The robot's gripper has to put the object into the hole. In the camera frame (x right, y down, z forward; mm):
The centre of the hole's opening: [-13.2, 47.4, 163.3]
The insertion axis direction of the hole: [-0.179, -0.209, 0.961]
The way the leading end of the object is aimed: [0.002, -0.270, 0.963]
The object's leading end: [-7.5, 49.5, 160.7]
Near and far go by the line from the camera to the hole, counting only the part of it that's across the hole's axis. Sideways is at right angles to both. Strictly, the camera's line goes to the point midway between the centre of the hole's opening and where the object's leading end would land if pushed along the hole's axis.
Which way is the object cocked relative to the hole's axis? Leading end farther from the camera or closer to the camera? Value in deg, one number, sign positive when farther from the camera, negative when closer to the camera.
-1

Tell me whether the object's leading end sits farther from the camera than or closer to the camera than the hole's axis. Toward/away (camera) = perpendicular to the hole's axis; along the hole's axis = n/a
Farther

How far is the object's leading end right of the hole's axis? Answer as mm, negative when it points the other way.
4.7

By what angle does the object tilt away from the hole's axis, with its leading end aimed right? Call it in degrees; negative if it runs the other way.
11
